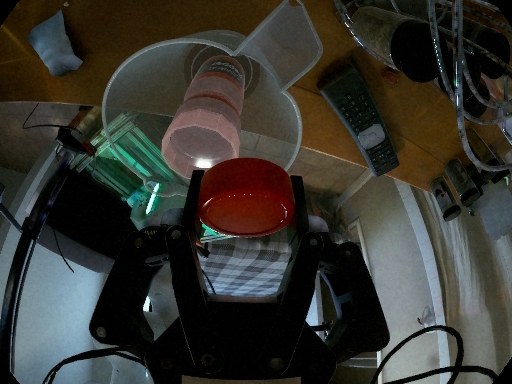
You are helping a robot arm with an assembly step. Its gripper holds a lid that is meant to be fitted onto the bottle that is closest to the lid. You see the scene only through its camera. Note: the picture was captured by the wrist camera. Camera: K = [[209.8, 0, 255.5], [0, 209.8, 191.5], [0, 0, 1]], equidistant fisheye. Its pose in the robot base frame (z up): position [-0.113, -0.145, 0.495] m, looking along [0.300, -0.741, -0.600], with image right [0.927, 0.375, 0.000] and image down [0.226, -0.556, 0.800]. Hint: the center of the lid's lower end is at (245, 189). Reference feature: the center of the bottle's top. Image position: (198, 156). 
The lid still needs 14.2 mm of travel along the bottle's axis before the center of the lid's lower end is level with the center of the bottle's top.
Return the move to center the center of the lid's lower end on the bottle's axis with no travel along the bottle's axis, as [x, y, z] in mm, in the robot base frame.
[-32.1, 2.6, 0.0]
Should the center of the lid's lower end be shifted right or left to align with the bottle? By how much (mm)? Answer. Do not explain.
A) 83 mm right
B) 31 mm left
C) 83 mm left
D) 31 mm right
B
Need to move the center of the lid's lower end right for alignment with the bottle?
no
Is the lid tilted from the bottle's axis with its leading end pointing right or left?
left
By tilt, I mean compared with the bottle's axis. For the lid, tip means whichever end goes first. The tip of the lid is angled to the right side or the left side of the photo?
It is angled to the left side.
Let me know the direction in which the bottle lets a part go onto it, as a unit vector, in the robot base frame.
[0.00, 0.00, -1.00]
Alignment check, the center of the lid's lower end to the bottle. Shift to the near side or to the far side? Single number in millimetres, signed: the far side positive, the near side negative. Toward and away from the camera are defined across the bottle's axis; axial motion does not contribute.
-8
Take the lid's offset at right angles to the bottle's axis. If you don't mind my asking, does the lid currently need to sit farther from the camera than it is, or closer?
closer
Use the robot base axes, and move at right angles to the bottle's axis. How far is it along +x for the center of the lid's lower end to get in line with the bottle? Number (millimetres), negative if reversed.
-32
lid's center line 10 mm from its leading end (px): (245, 203)
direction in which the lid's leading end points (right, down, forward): [-0.03, -0.80, 0.61]
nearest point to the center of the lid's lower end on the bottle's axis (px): (193, 174)
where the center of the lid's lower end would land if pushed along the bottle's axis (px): (246, 172)
